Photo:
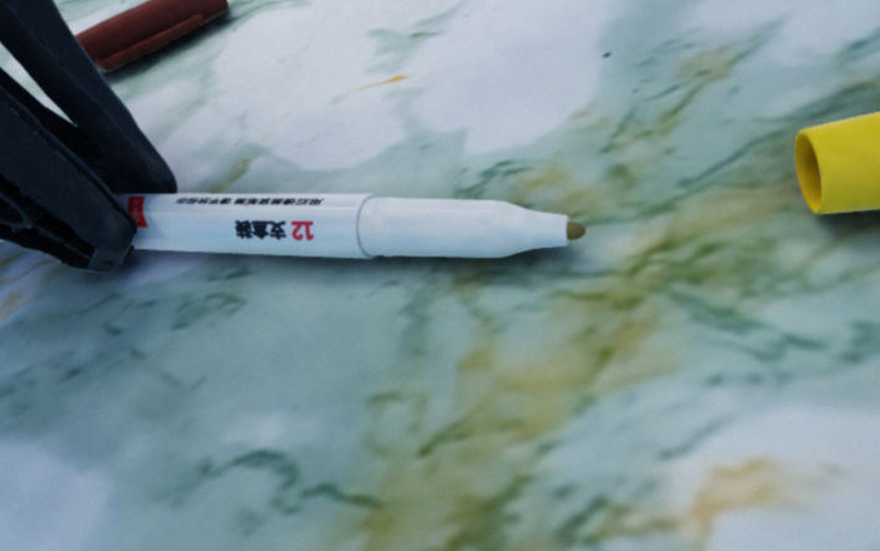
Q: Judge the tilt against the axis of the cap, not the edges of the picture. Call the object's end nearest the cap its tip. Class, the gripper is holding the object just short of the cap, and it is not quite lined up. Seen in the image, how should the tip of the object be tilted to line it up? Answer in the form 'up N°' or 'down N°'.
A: up 10°

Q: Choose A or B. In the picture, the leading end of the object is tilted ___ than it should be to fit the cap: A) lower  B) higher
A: A

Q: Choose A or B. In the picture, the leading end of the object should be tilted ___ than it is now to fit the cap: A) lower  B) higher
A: B

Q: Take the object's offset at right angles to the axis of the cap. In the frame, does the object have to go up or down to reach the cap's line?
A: It has to go up in the frame.

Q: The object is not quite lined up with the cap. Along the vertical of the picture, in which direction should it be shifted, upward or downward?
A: Upward

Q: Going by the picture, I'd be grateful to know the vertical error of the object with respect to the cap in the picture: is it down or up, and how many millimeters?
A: Down, 3.2 mm

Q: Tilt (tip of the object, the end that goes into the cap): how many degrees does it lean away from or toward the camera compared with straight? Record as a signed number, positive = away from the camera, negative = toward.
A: -8°

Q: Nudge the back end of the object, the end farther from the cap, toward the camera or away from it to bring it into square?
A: Toward the camera

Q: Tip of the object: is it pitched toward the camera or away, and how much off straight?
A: Toward, 8°
